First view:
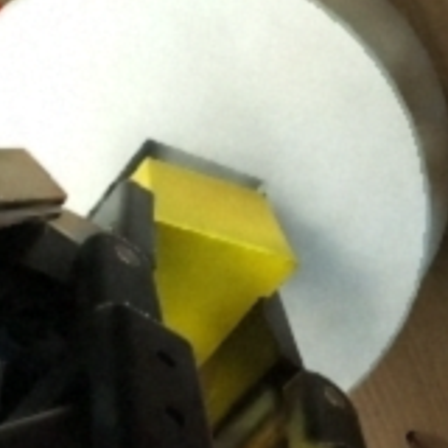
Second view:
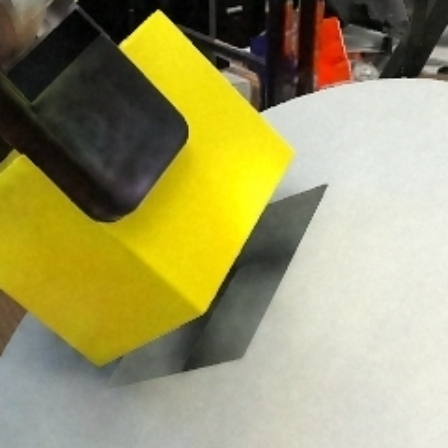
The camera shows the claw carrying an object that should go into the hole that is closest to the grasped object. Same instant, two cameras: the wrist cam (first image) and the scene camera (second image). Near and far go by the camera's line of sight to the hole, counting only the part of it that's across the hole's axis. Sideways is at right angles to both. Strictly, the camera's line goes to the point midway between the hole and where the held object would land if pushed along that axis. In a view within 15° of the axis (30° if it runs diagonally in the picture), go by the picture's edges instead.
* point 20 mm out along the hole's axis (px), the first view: (142, 248)
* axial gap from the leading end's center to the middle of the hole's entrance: 6 mm
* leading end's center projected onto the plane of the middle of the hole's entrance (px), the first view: (156, 232)
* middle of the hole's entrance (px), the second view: (220, 281)
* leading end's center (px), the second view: (200, 256)
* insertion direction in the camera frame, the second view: [0.53, 0.72, 0.44]
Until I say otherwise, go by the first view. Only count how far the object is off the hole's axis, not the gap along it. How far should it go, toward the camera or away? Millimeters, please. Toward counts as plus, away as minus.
+1 mm
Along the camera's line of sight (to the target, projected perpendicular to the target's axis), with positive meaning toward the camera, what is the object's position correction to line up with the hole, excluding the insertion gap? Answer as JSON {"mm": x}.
{"mm": 1}
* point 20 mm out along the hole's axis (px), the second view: (160, 209)
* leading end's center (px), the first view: (152, 239)
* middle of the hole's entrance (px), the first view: (155, 225)
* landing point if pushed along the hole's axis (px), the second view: (218, 277)
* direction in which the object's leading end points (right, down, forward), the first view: [0.03, -0.37, 0.93]
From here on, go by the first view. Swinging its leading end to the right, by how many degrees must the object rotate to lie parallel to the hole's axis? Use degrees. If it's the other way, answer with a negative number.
12
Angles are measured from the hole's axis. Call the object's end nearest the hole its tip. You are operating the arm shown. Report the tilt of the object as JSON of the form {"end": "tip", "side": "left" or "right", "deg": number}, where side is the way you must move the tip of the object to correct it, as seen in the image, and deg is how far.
{"end": "tip", "side": "right", "deg": 12}
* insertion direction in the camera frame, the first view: [0.19, -0.25, 0.95]
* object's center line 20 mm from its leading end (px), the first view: (155, 276)
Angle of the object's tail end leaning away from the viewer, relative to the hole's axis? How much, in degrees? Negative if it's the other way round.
2
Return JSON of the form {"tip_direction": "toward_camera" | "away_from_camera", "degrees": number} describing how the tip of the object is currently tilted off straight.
{"tip_direction": "toward_camera", "degrees": 2}
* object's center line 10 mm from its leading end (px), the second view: (164, 221)
